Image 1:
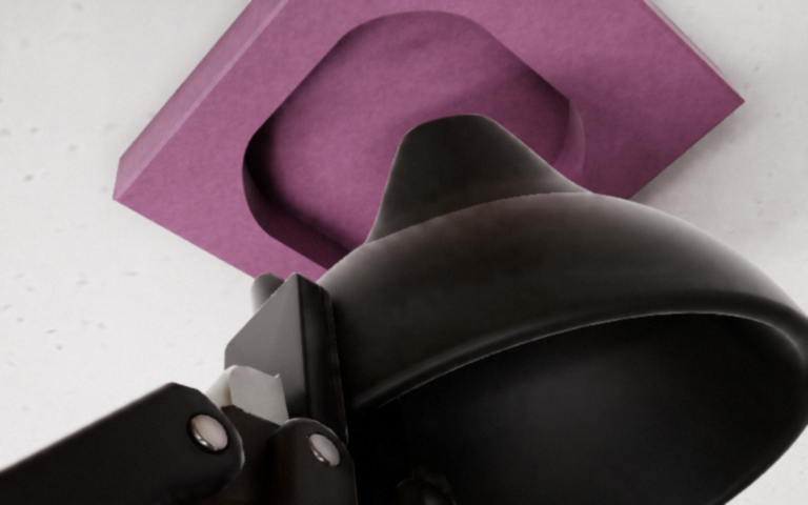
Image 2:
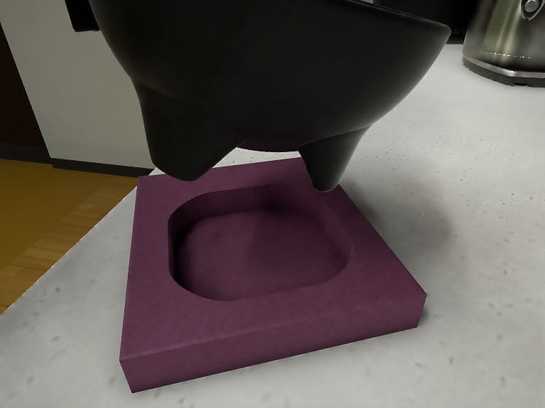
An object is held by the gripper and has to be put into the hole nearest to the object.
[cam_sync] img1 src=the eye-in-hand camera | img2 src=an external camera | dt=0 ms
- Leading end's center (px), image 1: (440, 257)
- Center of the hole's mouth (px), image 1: (416, 171)
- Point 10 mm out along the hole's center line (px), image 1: (421, 192)
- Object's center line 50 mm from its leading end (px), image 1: (513, 441)
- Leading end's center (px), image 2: (241, 144)
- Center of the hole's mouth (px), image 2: (256, 230)
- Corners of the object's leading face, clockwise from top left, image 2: (152, 102), (295, 122), (351, 196), (149, 181)
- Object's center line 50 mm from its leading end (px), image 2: (267, 18)
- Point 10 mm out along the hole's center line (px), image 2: (255, 213)
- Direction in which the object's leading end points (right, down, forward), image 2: [-0.23, 0.83, 0.51]
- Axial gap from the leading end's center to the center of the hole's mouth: 44.2 mm
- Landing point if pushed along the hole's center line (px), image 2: (246, 226)
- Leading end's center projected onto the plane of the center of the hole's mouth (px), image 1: (415, 154)
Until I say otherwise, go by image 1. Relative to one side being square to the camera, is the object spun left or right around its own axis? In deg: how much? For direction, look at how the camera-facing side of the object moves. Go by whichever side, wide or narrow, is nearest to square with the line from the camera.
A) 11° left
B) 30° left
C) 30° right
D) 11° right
B
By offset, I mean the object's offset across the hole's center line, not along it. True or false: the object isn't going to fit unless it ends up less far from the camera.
False
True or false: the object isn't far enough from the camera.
True
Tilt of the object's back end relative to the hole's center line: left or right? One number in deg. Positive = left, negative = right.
-7
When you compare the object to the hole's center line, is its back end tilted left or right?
Right
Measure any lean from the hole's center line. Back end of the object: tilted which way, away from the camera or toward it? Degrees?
Away from the camera, 12°
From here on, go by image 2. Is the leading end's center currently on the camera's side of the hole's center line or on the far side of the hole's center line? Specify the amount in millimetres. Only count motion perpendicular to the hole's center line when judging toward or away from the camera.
Far side, 3.2 mm
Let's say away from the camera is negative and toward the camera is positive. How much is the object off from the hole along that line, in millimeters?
-3.2 mm
